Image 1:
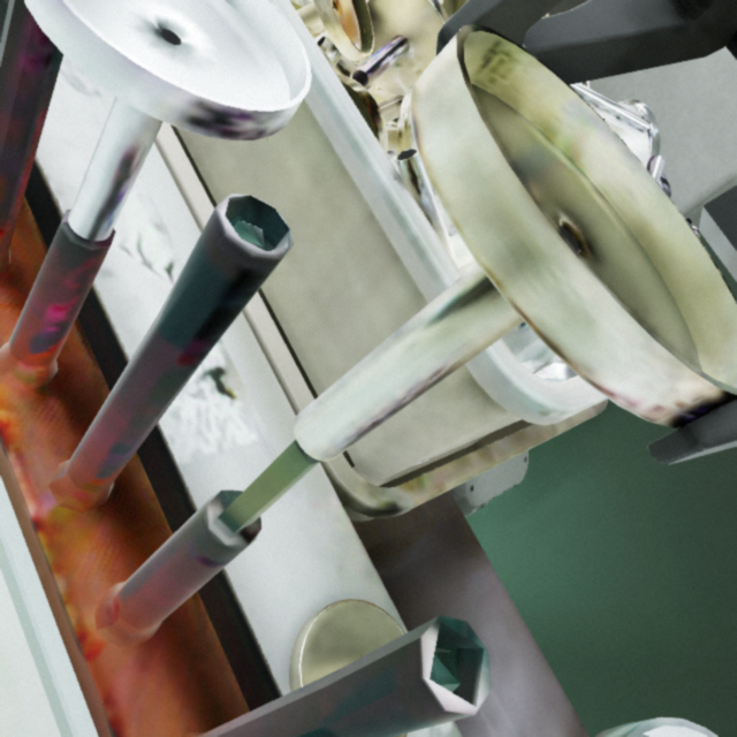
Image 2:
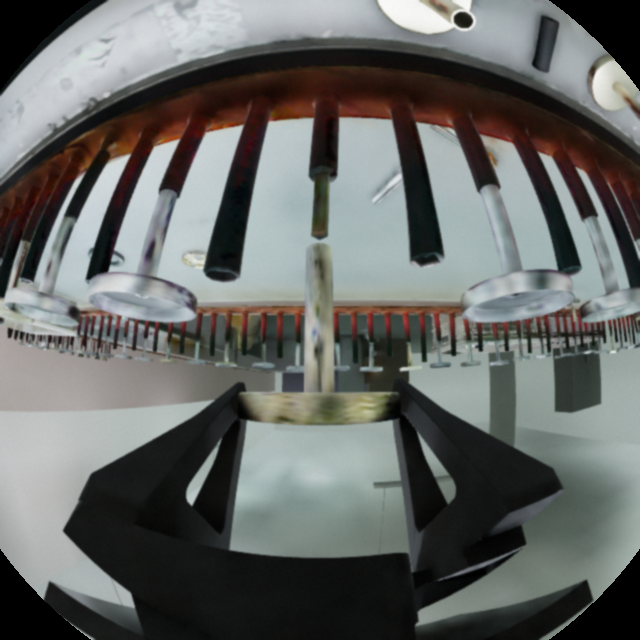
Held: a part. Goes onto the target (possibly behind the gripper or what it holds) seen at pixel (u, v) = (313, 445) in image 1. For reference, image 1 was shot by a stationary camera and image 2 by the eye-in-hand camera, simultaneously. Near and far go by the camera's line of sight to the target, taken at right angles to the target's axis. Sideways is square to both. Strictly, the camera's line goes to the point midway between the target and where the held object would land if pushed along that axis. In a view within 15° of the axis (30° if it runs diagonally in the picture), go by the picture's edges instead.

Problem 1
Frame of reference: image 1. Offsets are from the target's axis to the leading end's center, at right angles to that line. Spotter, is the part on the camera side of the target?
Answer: Yes

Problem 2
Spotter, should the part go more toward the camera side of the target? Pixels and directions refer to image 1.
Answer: No

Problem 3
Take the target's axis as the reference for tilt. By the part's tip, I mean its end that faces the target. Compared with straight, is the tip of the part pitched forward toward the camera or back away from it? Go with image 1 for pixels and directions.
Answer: The tip is pitched forward toward the camera.

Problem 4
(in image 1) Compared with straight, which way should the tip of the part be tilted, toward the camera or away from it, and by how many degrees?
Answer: Away from the camera, 4°

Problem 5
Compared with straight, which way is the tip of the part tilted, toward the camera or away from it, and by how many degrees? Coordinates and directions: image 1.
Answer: Toward the camera, 4°
